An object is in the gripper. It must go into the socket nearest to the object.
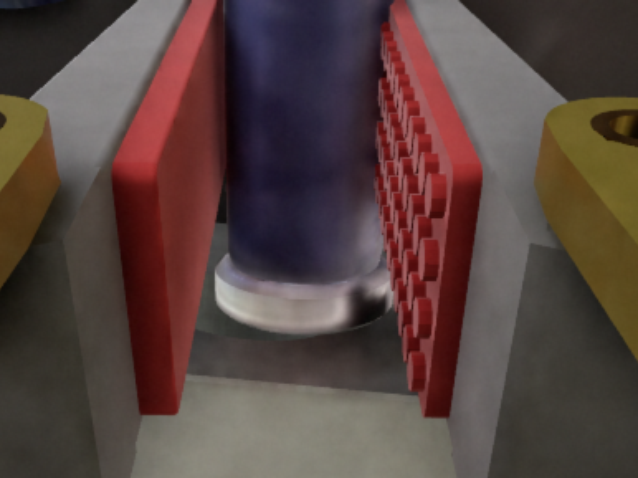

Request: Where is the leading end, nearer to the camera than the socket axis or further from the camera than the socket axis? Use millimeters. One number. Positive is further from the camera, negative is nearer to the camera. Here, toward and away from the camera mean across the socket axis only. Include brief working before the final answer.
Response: Leading end at (303, 303), socket at (247, 304)
Gap along the axis ≈ 5.8 mm
Pushed straight in, it lands at (298, 342)
Its miss has a component of 31.6 px nearer to the camera
Scale that way ≈ 2.76 px/mm
Offset = 31.6 / 2.76 = 11.4 mm
Answer: -11.4

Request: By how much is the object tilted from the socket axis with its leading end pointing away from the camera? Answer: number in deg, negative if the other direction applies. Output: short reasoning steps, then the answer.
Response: If it were straight, the object would be seen about 69° from end-on
It's seen about 66° from end-on
Its rear end leans 69 - 66 = 3° nearer to the camera, so its leading end points further from the camera
Answer: 3

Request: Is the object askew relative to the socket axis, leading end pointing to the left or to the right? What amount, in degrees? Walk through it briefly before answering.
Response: Leading end at (303, 303)
30 mm back along its center line: (308, 68)
If it were straight, that would be at (337, 68)
The difference has a component of 29.0 px to the left
At about 8.52 px/mm, that's 29.0 / 8.52 = 3.4 mm
Its rear end leans asin(3.4 / 30) = 7° that way, so its leading end points to the right
Answer: right, 7°

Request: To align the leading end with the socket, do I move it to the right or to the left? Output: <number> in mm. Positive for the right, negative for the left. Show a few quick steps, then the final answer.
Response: Leading end at (303, 303), socket at (247, 304)
Gap along the axis ≈ 5.8 mm
Pushed straight in, it lands at (298, 342)
Its miss has a component of 55.2 px to the right
Scale that way ≈ 7.1 px/mm
Offset = 55.2 / 7.1 = 7.8 mm
Answer: -7.8
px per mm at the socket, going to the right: 6.8
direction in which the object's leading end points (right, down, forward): [-0.01, 0.90, 0.43]
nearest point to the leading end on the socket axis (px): (251, 267)
